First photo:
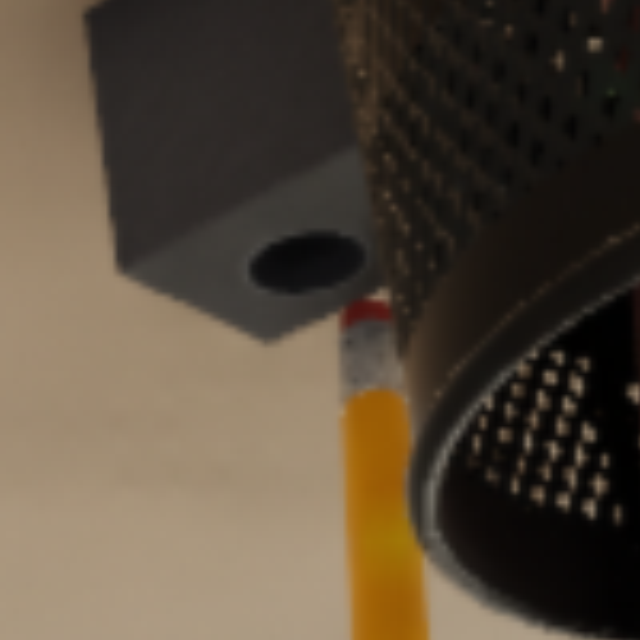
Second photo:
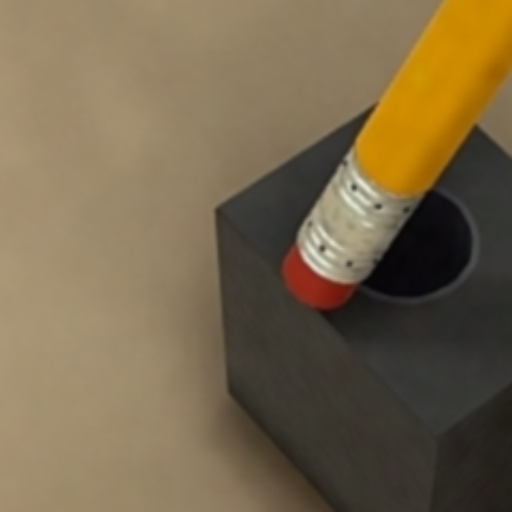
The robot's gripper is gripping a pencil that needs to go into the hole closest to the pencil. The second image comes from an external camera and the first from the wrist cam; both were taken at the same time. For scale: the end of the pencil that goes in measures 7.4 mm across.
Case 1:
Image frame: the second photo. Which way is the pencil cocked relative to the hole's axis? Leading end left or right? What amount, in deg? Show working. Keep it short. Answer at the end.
Leading end at (314, 281)
30 mm back along its center line: (466, 53)
If it were straight, that would be at (316, 68)
The difference has a component of 150.0 px right
At about 12.92 px/mm, that's 150.0 / 12.92 = 11.6 mm
Its back end leans asin(11.6 / 30) = 23° that way, so its leading end points left
Final answer: 23 degrees left
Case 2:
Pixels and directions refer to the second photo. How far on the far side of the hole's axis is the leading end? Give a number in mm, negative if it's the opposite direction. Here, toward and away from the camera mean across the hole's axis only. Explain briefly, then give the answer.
The second photo: leading end at (314, 281), hole at (404, 239)
The first photo: leading end at (370, 319), hole at (307, 263)
Let g be the gap along the axis, d the offset away from the second photo's camera, and s the offset to the right in the second photo
s ≈ -8.1 mm
In the second photo it looks -4.4 mm out along the axis: 0.56 g + 0.83 d + 0.03 s = -4.4
In the first photo it looks 7.3 mm out along the axis: 0.86 g - 0.08 d - 0.5 s = 7.3
Solving: g = 3.1 mm, d = -7.1 mm
Final answer: -7.1
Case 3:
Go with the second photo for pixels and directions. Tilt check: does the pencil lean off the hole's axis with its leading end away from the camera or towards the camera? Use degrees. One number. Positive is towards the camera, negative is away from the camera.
9
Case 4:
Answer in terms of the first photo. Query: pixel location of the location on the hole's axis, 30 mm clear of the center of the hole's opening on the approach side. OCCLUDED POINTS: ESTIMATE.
(349, 511)
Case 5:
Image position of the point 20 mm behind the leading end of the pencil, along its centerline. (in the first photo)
(377, 434)
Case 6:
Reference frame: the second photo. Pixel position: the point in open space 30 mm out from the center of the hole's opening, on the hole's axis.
(421, 27)
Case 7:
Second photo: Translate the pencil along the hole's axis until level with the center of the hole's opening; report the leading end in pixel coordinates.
(314, 300)
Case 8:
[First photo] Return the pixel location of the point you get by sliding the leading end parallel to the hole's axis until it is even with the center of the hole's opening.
(365, 295)
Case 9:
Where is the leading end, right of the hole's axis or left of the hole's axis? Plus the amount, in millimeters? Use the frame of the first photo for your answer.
5.7 mm right
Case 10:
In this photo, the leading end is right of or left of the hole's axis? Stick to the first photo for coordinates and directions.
right
